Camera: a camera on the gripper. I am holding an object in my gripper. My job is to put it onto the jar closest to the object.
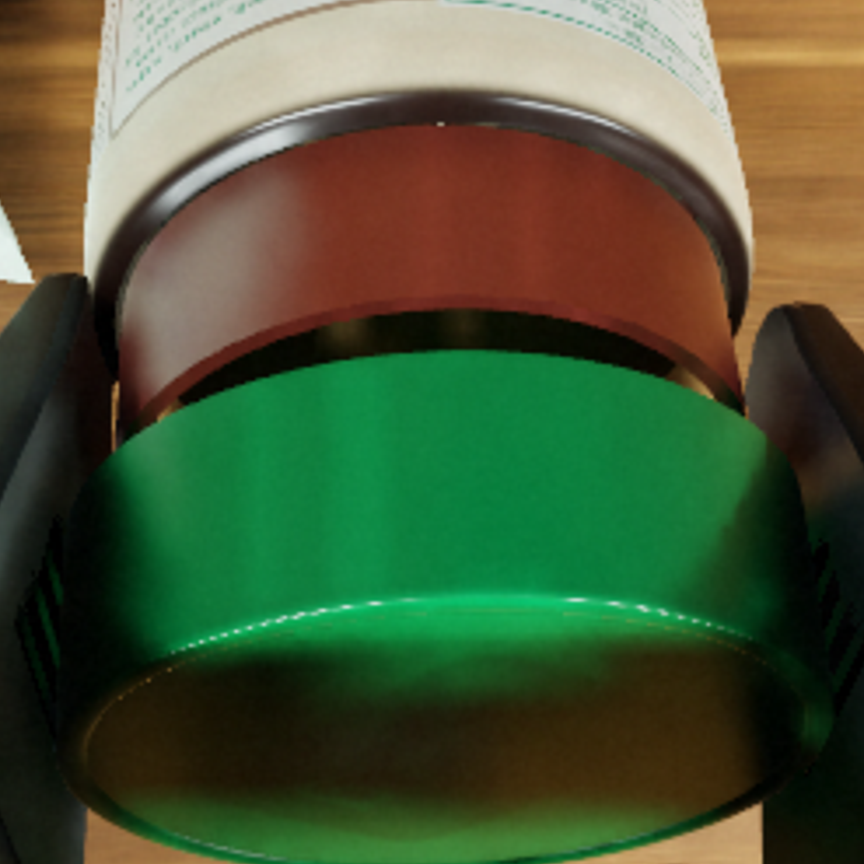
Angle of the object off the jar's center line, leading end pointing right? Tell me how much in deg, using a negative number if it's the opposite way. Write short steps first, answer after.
Leading end at (435, 555)
20 mm back along its center line: (446, 761)
If it were straight, that would be at (450, 758)
The difference has a component of 3.8 px left
At about 11.62 px/mm, that's 3.8 / 11.62 = 0.3 mm
Its tail end leans asin(0.3 / 20) = 1° that way, so its leading end points right
Answer: 1
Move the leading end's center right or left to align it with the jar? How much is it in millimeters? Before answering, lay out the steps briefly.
Leading end at (435, 555), jar at (435, 495)
Gap along the axis ≈ 5.0 mm
Pushed straight on, it lands at (432, 508)
Its miss has a component of 4.1 px left
Scale that way ≈ 10.67 px/mm
Offset = 4.1 / 10.67 = 0.4 mm
Answer: right, 0.4 mm
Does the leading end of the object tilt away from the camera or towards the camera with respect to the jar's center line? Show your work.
Leading end at (435, 555)
20 mm back along its center line: (446, 761)
If it were straight, that would be at (450, 758)
The difference has a component of 2.9 px away from the camera
At about 4.41 px/mm, that's 2.9 / 4.41 = 0.7 mm
Its tail end leans asin(0.7 / 20) = 2° that way, so its leading end points towards the camera
Answer: towards
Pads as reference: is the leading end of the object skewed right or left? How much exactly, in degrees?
left, 3°
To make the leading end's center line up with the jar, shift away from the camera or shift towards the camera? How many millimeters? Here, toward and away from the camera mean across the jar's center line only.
towards, 2.4 mm
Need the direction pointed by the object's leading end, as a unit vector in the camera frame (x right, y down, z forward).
[-0.05, -0.86, 0.51]
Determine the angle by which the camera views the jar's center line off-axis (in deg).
59°
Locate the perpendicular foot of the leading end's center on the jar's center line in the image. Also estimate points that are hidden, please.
(438, 542)
